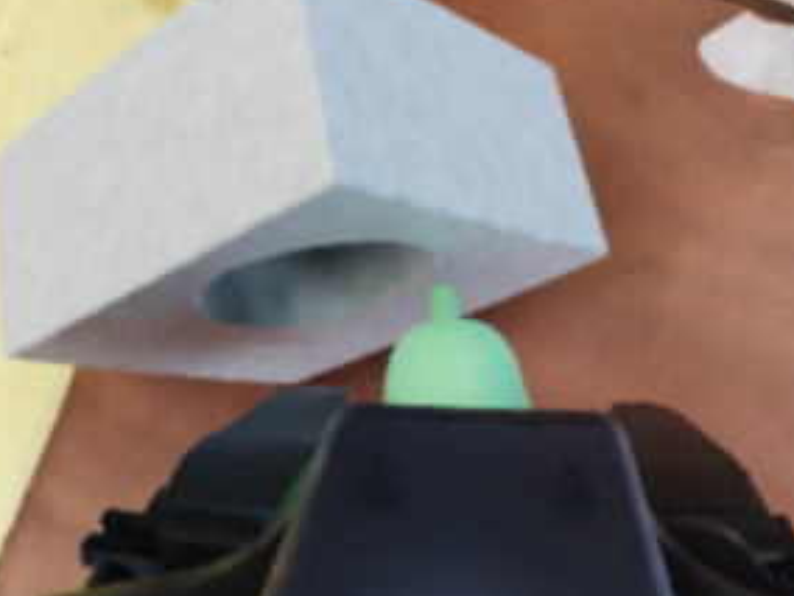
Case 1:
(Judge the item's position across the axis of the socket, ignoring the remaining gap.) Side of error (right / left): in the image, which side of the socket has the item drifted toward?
Right
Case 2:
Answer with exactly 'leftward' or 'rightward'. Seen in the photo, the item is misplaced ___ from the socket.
rightward
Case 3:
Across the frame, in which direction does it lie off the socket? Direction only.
right
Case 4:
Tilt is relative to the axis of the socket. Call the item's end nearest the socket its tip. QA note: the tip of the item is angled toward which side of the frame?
Right
